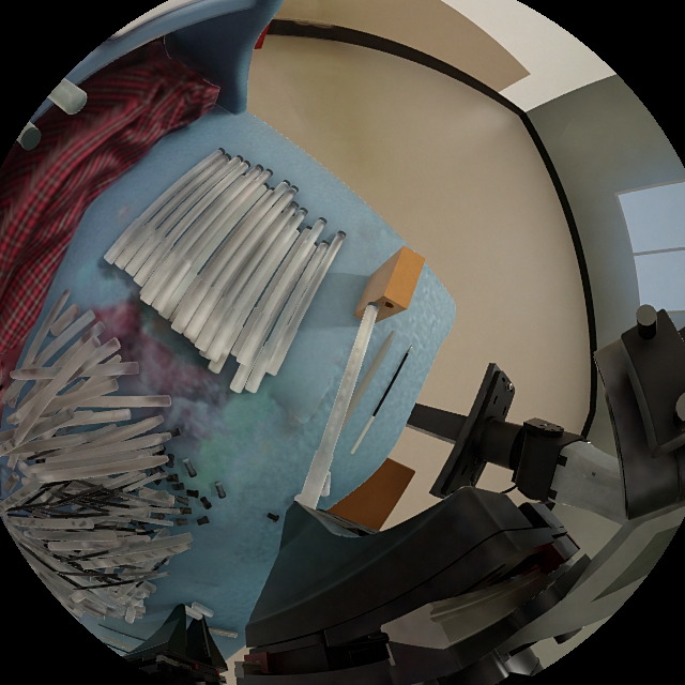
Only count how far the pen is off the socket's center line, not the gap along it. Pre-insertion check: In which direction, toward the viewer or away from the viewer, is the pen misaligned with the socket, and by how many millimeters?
Toward the viewer, 6.2 mm

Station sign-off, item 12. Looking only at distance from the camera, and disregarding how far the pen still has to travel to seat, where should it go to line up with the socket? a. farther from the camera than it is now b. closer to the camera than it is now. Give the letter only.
a

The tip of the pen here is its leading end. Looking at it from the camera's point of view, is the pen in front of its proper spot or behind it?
front

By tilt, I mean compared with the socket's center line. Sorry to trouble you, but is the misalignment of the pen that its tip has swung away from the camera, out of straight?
Yes

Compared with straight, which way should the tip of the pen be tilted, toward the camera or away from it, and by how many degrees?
Toward the camera, 13°

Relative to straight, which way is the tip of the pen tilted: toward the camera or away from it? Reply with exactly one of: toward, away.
away

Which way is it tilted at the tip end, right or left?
left

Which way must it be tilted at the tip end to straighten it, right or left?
right

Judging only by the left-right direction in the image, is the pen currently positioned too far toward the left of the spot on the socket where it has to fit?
Yes

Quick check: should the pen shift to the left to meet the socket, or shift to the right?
It should shift to the right.

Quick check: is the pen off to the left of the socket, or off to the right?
It's off to the left.
